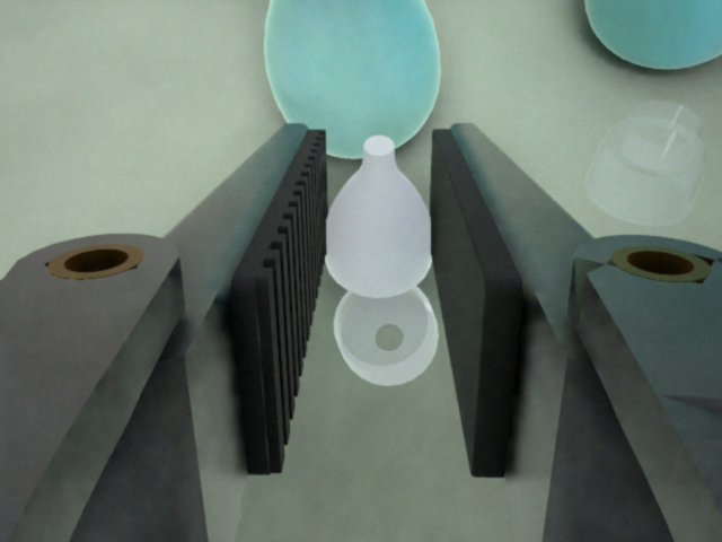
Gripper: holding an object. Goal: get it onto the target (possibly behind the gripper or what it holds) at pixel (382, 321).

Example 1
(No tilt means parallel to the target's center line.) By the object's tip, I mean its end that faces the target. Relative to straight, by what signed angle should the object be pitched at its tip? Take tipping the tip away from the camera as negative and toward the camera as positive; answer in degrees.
-14°
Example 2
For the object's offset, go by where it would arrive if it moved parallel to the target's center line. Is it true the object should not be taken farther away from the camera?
Yes
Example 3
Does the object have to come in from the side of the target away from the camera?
Yes
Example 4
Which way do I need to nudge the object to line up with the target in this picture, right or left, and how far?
Left, 3.3 mm
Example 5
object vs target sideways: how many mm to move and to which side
3.3 mm, left
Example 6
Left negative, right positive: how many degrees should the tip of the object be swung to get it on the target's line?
12°
